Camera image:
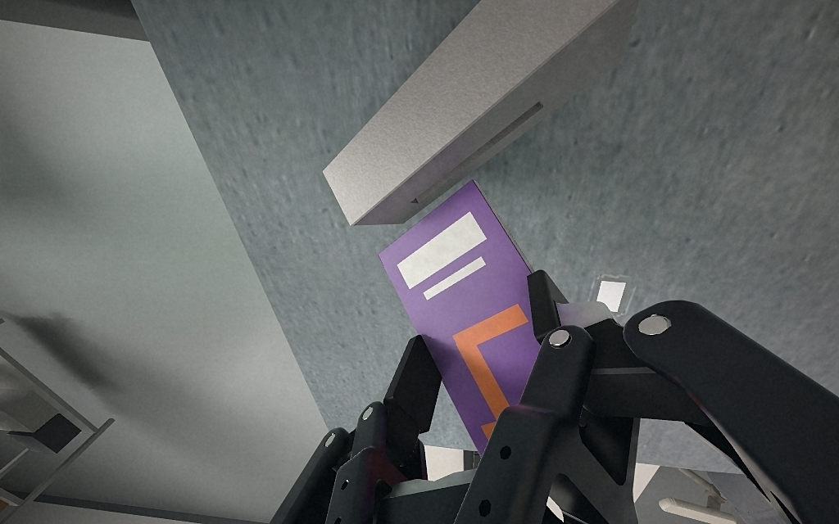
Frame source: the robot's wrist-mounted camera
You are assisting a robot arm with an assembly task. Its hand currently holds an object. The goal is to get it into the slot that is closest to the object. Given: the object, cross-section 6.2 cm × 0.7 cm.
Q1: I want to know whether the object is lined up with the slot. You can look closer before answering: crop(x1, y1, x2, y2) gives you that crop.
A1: crop(260, 0, 780, 520)
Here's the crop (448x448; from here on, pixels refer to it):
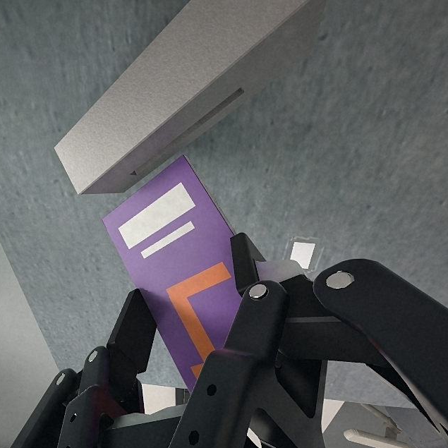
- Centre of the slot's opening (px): [181, 137]
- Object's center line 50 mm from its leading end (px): [185, 270]
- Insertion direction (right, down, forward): [-0.47, -0.87, 0.13]
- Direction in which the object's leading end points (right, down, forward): [-0.47, -0.86, 0.21]
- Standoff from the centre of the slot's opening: 0.0077 m
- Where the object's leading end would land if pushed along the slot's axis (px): [134, 179]
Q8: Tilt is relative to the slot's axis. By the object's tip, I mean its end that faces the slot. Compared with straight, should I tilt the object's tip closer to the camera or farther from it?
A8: Closer to the camera.
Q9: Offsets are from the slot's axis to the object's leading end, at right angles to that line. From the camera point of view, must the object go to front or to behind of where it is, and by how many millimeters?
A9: To front, 17.1 mm
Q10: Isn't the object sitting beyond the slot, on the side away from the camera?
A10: Yes
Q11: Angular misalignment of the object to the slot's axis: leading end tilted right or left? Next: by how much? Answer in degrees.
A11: Left, 1.1°
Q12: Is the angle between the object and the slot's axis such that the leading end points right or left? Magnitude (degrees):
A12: Left, 1.1°
